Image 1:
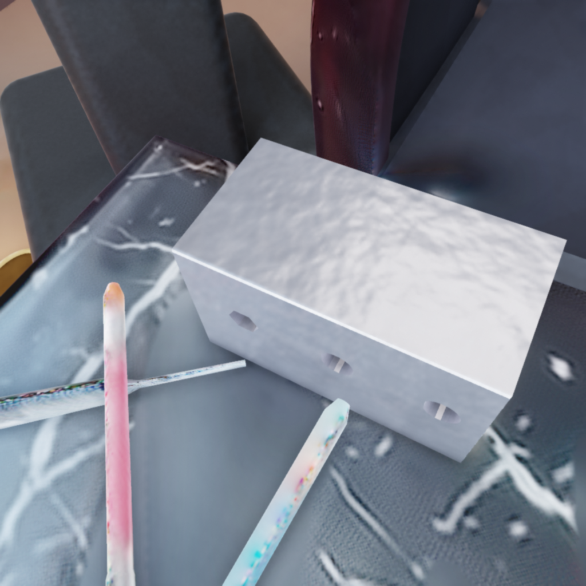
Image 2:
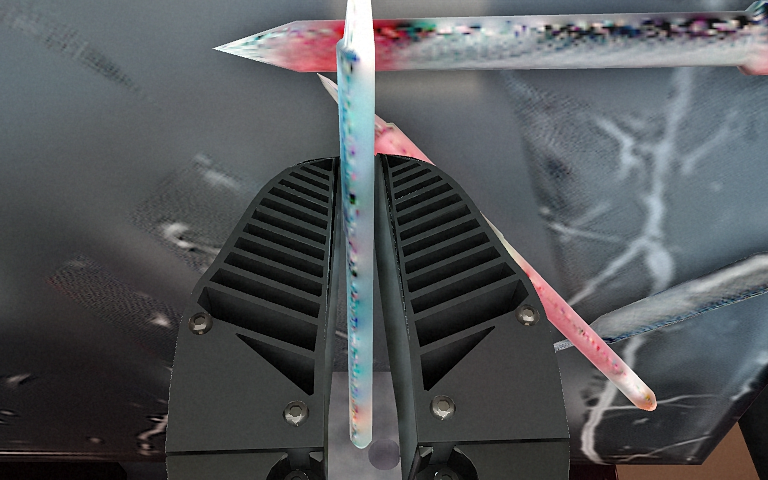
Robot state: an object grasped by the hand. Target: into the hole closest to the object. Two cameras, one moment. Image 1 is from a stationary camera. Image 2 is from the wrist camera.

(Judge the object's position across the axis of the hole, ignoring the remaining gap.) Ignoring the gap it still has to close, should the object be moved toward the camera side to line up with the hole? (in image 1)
No
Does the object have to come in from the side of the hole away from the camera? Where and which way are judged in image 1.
No
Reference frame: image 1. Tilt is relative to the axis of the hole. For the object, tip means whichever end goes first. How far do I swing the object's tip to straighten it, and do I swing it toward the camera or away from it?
5°, away from the camera
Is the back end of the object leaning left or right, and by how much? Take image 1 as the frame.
Left, 3°
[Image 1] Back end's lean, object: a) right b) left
b
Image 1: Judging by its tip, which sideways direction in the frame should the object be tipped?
Left
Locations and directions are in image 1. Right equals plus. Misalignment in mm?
6.9 mm
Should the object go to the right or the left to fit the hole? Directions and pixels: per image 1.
It should go to the left.
